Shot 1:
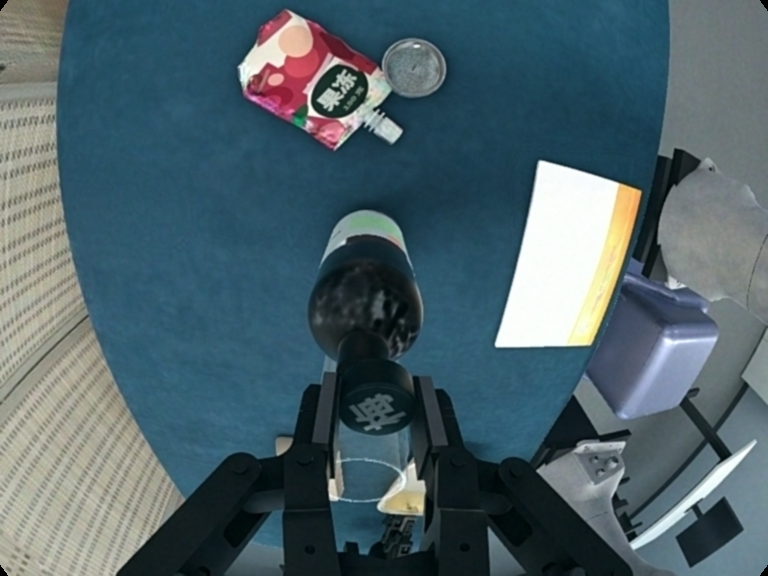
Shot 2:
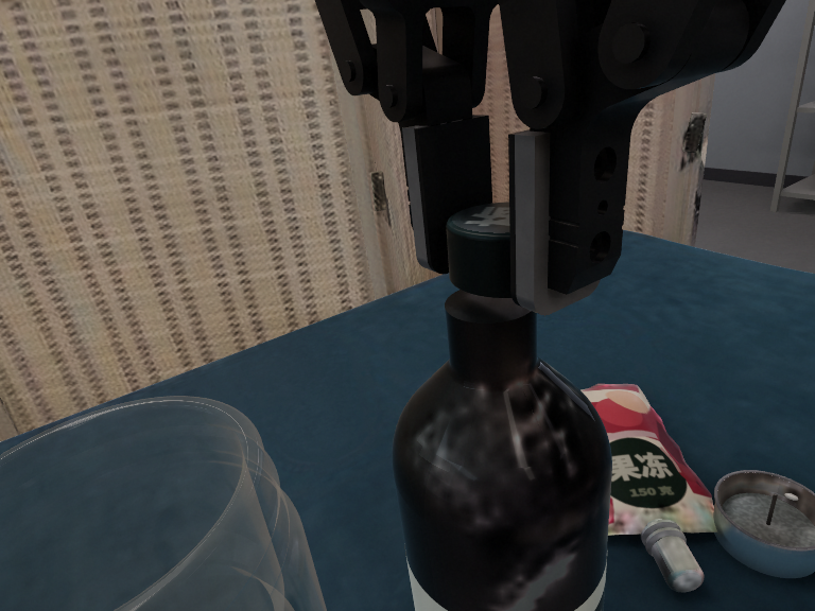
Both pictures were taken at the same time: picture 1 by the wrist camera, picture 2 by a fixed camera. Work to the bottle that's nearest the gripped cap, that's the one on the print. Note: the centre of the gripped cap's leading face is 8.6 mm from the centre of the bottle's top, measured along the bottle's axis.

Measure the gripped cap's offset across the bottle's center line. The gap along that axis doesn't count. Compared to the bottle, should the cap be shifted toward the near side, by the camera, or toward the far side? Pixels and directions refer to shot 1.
Toward the far side, 2 mm.
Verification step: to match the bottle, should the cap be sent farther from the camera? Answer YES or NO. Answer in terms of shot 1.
YES
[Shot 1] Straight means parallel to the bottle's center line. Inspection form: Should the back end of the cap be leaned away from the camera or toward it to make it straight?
The back end should be leaned 1.6° away from the camera.
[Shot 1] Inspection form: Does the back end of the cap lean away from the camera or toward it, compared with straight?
The back end leans 1.6° toward the camera.
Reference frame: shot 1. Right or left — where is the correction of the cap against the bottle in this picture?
Left
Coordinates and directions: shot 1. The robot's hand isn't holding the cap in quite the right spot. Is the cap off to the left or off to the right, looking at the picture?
It's off to the right.
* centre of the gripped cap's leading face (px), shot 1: (376, 386)
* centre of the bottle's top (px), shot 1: (363, 375)
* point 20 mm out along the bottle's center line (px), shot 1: (363, 410)
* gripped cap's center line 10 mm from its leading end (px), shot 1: (376, 404)
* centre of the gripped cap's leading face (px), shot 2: (508, 274)
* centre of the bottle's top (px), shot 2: (489, 301)
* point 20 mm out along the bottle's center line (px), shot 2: (486, 229)
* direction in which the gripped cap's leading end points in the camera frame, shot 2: [0.09, 0.90, 0.42]
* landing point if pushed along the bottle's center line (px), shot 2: (509, 304)
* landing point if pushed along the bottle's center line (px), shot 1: (375, 372)
